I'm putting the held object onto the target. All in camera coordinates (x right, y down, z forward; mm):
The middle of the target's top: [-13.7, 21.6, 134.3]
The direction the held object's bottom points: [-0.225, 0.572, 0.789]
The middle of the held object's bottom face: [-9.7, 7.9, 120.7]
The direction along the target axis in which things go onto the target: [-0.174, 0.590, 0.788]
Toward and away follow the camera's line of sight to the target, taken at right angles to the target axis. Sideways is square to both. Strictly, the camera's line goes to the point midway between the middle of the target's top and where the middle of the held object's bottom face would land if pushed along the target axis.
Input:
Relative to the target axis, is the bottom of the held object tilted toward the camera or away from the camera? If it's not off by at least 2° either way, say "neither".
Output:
neither
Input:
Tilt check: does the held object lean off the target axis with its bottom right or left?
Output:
left
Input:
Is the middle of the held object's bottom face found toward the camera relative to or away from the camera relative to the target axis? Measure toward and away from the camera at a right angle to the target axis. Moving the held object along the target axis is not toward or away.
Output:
away
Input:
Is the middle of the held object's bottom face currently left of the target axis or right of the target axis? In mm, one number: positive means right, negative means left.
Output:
0.3
